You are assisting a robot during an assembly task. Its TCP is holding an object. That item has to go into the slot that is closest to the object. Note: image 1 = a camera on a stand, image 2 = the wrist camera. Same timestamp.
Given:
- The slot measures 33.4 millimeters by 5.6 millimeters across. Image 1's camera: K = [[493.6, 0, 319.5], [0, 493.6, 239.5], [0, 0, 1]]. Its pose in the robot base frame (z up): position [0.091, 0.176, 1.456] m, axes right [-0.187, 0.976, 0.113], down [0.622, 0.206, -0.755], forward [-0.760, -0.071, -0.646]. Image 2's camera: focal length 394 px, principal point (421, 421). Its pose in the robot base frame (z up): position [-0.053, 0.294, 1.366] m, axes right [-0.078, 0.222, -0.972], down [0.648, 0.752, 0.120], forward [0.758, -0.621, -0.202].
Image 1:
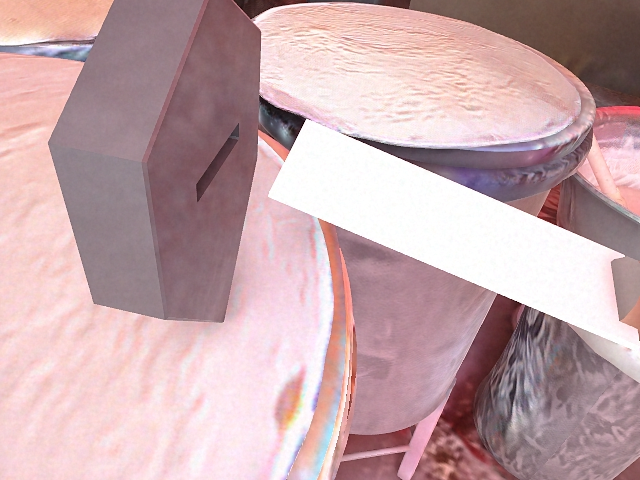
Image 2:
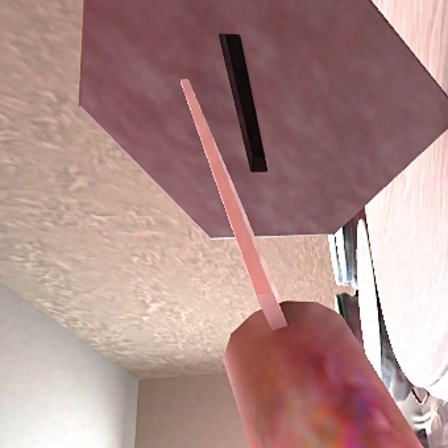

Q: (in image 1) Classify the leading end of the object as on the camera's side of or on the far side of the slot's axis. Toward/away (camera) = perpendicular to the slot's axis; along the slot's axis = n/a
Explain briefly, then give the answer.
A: Image 1: leading end at (288, 154), slot at (219, 159)
Image 2: leading end at (213, 148), slot at (245, 110)
Let g be the gap along the axis, d the offset away from image 1's camera, and s the offset downward in image 1
s ≈ -4.7 mm
In image 1 it looks 16.3 mm out along the axis: 0.96 g + 0.29 d + 0.01 s = 16.3
In image 2 it looks 12.2 mm out along the axis: 0.23 g - 0.97 d + 0.11 s = 12.2
Solving: g = 19.6 mm, d = -8.5 mm
Answer: camera's side
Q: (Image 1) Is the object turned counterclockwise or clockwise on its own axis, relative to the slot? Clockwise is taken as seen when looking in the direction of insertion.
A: counterclockwise
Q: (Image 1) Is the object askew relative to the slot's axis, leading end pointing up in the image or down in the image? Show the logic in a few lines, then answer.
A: Leading end at (288, 154)
50 mm back along its center line: (468, 234)
If it were straight, that would be at (488, 194)
The difference has a component of 43.1 px down in the image
At about 4.04 px/mm, that's 43.1 / 4.04 = 10.7 mm
Its back end leans asin(10.7 / 50) = 12° that way, so its leading end points up in the image
Answer: up
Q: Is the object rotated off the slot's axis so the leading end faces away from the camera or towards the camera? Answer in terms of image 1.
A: towards
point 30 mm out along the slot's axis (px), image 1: (328, 181)
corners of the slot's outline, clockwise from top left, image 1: (239, 122), (239, 139), (197, 203), (196, 184)
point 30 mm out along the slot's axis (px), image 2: (239, 140)
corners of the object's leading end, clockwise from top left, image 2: (179, 80), (187, 78), (241, 202), (234, 204)
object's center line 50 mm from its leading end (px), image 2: (251, 232)
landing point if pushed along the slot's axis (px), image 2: (220, 127)
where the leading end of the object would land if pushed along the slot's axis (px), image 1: (212, 139)
